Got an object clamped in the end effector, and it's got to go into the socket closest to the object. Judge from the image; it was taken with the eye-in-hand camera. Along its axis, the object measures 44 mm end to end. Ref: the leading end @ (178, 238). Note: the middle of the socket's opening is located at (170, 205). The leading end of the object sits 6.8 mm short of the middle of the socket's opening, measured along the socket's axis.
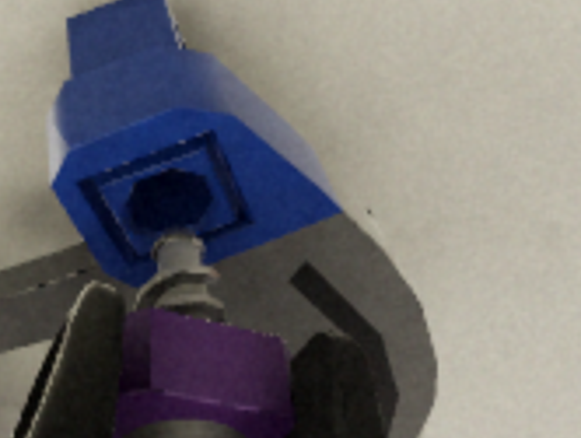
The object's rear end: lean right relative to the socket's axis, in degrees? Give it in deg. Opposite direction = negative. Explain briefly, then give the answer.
Leading end at (178, 238)
30 mm back along its center line: (183, 423)
If it were straight, that would be at (226, 423)
The difference has a component of 41.2 px left
At about 9.17 px/mm, that's 41.2 / 9.17 = 4.5 mm
Its rear end leans asin(4.5 / 30) = 9° that way, so its leading end points right
Answer: -9
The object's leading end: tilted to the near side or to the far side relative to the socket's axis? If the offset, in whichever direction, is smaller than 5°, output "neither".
neither
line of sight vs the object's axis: 44°
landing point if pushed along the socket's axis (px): (169, 204)
